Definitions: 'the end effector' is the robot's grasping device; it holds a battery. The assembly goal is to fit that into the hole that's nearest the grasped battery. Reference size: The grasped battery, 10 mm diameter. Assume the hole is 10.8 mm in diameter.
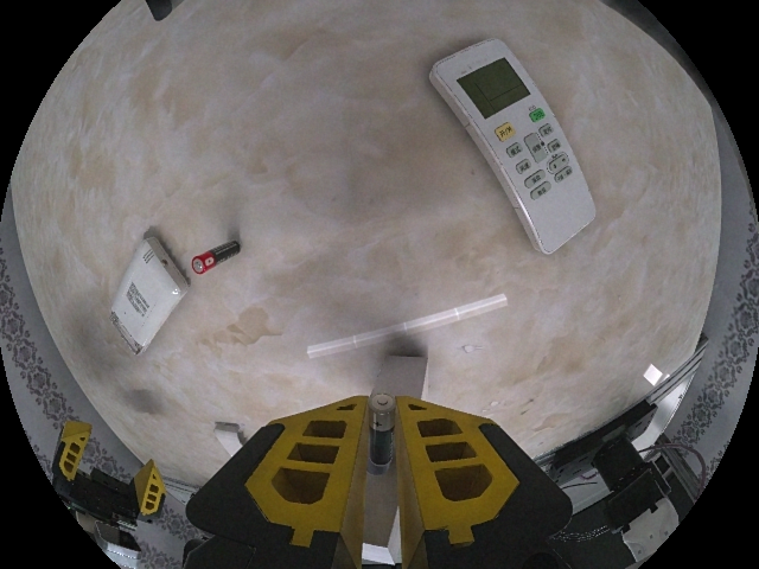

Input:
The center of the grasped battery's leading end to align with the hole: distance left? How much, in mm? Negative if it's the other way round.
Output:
2
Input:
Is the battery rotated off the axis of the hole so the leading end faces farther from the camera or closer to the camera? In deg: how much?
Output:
6° farther
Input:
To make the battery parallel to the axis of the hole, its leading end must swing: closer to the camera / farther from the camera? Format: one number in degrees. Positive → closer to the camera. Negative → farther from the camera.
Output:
6
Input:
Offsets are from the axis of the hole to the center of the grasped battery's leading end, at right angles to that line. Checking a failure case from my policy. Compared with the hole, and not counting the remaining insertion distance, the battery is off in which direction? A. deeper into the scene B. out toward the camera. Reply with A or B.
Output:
A
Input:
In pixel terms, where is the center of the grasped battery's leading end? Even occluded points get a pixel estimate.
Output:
(380, 458)
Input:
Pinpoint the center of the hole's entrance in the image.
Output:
(377, 465)
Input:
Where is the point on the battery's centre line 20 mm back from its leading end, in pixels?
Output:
(381, 436)
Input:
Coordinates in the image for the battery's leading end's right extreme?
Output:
(391, 456)
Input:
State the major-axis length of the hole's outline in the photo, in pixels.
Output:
24
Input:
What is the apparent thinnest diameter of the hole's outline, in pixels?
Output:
19
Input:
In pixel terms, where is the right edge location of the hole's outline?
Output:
(388, 463)
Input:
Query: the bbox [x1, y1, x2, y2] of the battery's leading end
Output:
[369, 448, 392, 467]
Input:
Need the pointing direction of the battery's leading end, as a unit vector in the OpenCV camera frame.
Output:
[-0.01, 0.90, 0.43]
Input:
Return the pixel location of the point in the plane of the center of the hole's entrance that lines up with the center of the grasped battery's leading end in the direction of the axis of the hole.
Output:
(381, 461)
